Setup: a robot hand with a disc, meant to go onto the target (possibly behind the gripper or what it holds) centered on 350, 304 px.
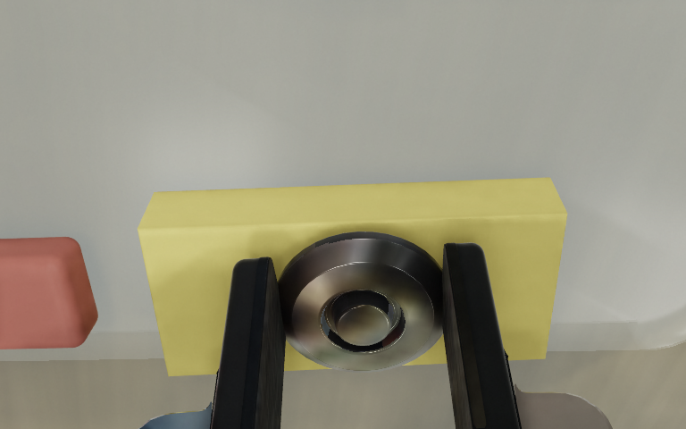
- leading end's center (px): (362, 302)
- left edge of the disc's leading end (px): (274, 302)
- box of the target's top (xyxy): [127, 217, 570, 377]
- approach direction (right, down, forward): [0.02, -0.56, 0.83]
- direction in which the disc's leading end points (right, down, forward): [0.01, -0.55, 0.83]
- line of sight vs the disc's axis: 41 deg
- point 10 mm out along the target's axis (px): (349, 342)
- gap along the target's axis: 2 mm
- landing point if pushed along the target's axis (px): (362, 294)
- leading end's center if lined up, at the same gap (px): (350, 312)
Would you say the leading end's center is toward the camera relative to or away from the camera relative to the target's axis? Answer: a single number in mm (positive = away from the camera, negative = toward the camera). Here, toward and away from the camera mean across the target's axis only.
-3
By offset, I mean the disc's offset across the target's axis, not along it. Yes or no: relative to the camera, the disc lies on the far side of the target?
No
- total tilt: 1 deg
